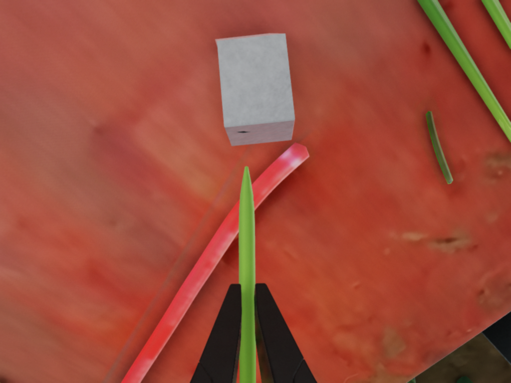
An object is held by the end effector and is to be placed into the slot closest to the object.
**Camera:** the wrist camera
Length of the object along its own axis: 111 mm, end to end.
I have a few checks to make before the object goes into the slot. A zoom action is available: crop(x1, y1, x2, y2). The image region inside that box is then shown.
crop(160, 80, 320, 240)
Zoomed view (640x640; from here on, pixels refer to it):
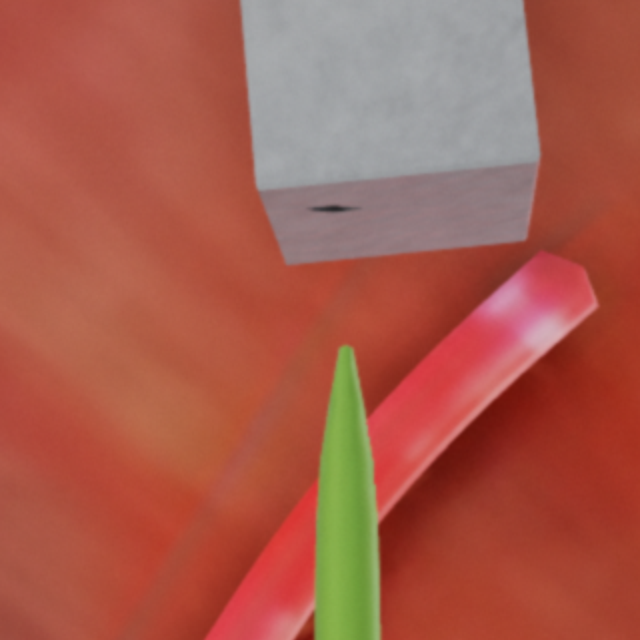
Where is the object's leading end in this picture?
[346, 345]
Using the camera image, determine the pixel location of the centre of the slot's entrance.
[332, 208]
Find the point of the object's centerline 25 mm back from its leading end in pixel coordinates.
[347, 583]
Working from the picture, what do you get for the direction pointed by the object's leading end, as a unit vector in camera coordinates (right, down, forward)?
[-0.01, -0.98, 0.20]
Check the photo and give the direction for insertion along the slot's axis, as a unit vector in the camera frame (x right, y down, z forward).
[-0.09, -0.98, 0.16]
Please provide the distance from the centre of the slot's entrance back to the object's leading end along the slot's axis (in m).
0.0157 m
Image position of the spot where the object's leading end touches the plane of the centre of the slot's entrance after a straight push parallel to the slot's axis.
[333, 201]
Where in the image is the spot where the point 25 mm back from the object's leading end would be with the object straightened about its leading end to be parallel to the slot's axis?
[367, 583]
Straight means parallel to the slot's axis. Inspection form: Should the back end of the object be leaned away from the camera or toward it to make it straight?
The back end should be leaned 2° away from the camera.
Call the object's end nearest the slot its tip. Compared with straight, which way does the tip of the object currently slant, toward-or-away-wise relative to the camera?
Away from the camera
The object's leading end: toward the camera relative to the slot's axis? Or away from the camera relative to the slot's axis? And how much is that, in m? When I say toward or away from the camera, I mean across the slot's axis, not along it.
toward, 0.0024 m
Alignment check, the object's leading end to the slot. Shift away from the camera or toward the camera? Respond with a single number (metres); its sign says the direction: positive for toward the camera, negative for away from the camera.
-0.0024
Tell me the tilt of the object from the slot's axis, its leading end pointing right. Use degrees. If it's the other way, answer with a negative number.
+5
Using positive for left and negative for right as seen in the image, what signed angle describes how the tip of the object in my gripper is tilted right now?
-5°
